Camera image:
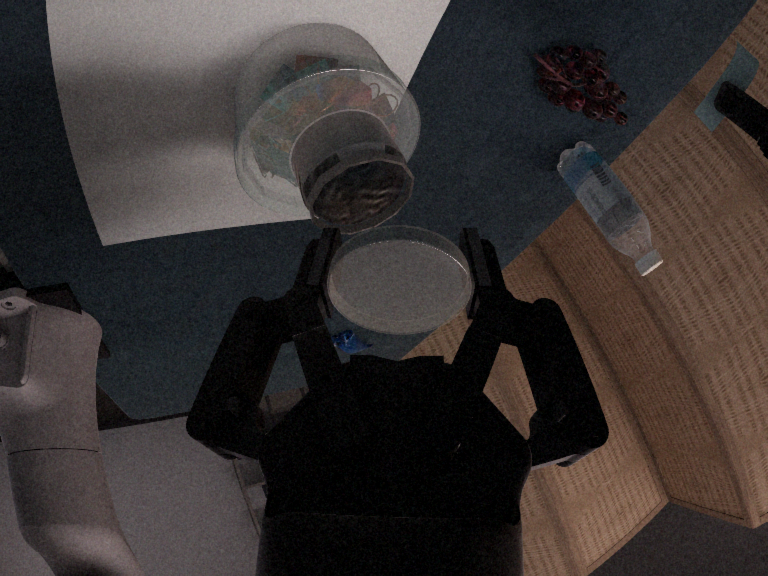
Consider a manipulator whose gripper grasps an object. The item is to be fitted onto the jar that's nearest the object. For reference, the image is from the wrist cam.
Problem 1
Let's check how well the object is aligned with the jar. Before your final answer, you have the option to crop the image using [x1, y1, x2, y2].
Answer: [240, 100, 490, 350]
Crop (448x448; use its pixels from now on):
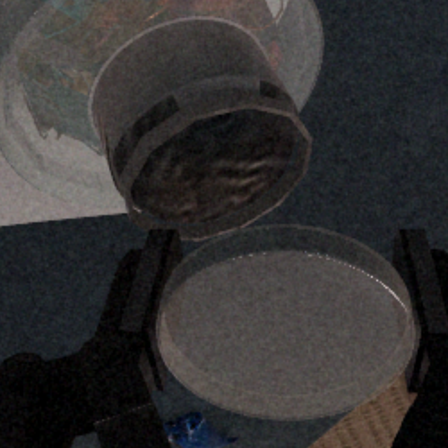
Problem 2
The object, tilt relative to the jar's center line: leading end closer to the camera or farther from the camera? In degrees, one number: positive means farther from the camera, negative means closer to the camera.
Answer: 22
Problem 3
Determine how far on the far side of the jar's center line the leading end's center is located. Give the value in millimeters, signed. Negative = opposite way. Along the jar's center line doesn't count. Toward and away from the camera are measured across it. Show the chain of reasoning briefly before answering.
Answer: Leading end at [285, 322], jar at [221, 179]
Gap along the axis ≈ 43.6 mm
Pushed straight on, it lands at [221, 184]
Its miss has a component of 5.0 px farther from the camera
Scale that way ≈ 2.27 px/mm
Offset = 5.0 / 2.27 = 2.2 mm
Answer: 2.2
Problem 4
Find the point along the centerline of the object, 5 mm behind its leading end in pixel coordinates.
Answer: [285, 339]
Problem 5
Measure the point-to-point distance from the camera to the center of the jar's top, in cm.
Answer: 17.1 cm
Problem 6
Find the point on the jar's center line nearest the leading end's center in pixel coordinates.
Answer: [285, 318]
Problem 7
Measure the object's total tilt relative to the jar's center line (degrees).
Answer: 29 deg
